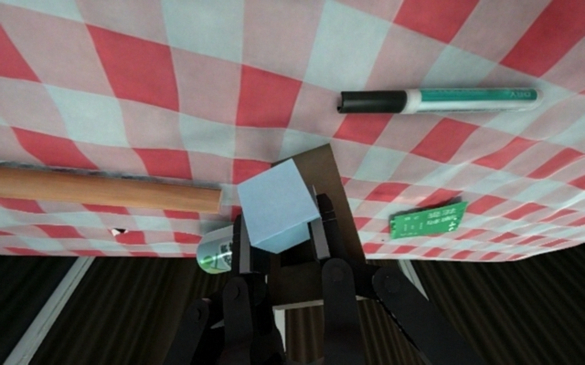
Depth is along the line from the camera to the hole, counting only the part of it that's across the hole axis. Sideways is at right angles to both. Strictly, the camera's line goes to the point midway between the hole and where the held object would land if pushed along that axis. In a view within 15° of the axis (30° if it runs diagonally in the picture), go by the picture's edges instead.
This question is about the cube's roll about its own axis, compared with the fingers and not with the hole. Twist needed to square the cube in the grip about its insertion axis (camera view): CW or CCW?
CW
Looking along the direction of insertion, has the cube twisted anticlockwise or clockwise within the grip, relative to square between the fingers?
anticlockwise
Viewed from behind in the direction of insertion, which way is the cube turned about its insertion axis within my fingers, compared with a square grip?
Anticlockwise
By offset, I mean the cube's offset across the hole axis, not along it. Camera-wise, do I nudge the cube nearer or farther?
nearer
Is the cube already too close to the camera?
No
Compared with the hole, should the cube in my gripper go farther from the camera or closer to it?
It should go closer to the camera.
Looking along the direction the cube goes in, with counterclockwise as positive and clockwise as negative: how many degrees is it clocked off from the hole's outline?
14°
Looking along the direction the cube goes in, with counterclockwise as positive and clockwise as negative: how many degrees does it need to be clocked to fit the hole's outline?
-14°
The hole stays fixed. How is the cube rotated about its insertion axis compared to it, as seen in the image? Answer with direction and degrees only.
counterclockwise 14 degrees
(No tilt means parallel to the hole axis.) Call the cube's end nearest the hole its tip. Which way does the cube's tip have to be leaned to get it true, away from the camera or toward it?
Toward
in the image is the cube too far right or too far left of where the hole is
too far left
